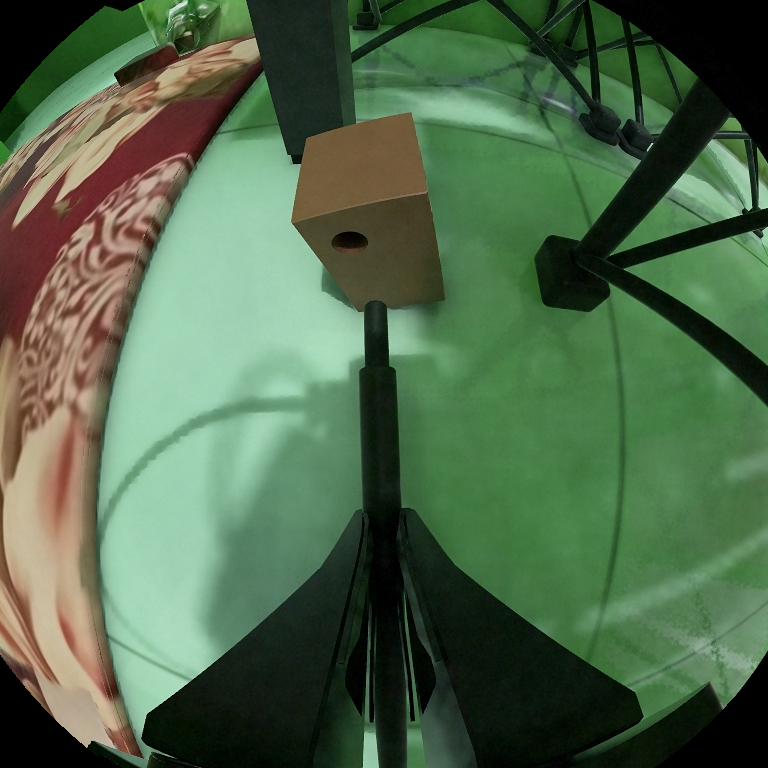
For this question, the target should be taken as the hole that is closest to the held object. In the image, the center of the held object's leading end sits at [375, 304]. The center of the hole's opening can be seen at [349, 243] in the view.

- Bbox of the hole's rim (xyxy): [331, 231, 368, 253]
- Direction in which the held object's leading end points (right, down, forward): [-0.04, -0.97, 0.22]
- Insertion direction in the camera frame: [-0.04, -0.97, 0.24]

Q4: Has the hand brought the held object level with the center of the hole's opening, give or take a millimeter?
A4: No
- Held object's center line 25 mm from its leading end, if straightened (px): [377, 377]
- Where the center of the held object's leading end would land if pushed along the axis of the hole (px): [373, 252]

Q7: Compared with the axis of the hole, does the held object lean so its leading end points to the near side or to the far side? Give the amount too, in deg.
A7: Near side, 1°

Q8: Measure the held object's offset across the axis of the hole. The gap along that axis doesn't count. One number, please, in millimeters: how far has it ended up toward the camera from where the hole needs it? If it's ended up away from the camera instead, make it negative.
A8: -6 mm

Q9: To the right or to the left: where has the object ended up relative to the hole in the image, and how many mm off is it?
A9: To the right, 8 mm

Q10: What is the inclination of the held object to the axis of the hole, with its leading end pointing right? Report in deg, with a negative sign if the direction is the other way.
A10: 0
